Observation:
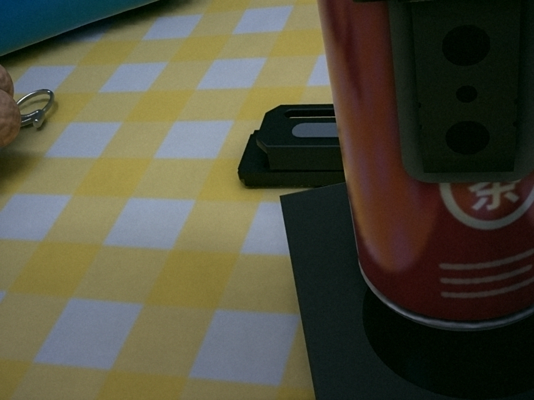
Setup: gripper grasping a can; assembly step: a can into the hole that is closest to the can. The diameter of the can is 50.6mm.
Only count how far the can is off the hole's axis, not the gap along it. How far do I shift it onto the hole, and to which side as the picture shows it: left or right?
1.5 mm to the right
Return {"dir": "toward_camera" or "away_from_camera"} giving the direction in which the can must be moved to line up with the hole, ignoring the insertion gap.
{"dir": "toward_camera"}
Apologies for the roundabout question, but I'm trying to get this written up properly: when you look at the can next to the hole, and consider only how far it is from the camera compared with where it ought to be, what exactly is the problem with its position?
It's too far from the camera
